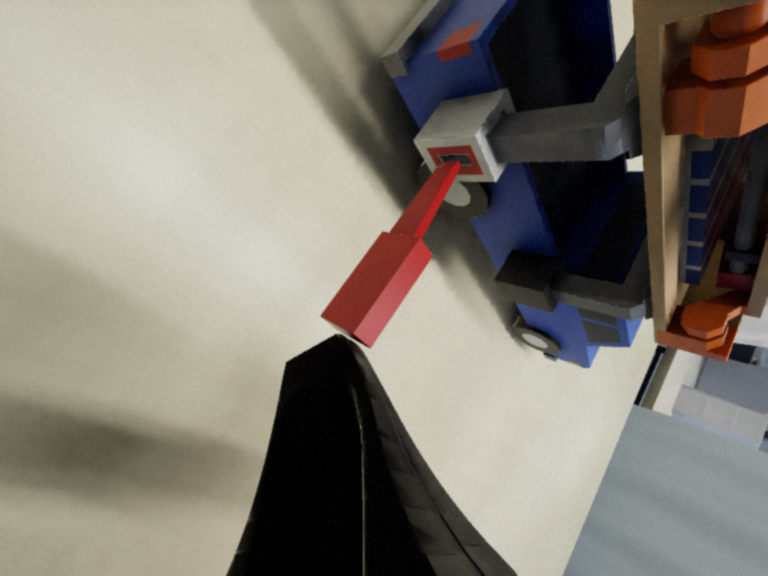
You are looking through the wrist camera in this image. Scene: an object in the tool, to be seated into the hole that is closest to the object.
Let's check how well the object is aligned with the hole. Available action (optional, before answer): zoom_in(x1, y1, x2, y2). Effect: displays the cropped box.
zoom_in(400, 100, 540, 240)
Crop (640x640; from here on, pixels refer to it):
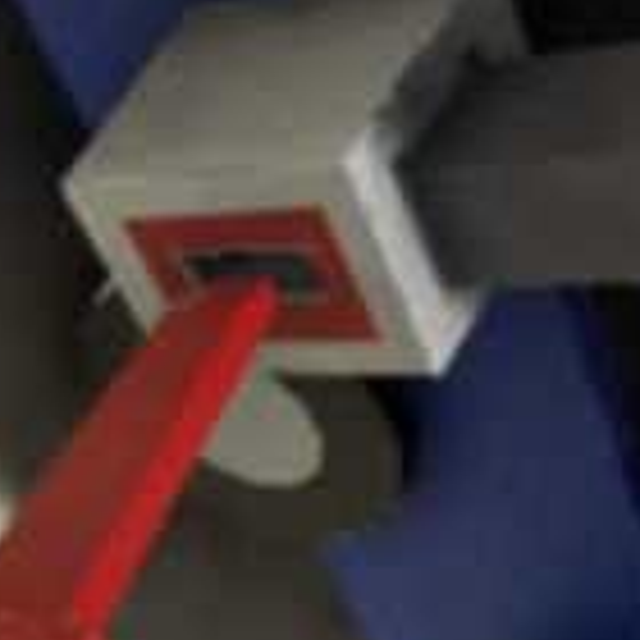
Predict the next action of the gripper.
Move the object 0.0089 m farther from the camera. Then push it straight in.
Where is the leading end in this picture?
x=243, y=285
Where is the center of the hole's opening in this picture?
x=249, y=279
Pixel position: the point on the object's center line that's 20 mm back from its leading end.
x=109, y=473
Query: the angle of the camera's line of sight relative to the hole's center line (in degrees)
54
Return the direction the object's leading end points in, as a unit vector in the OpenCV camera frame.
[0.56, -0.79, 0.25]
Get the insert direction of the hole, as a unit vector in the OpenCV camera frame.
[0.55, -0.80, 0.25]
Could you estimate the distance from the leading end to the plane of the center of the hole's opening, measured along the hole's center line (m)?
0.0073
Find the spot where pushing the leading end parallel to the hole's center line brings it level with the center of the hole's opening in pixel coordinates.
x=289, y=220
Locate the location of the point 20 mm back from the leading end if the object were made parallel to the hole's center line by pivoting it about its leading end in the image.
x=111, y=474
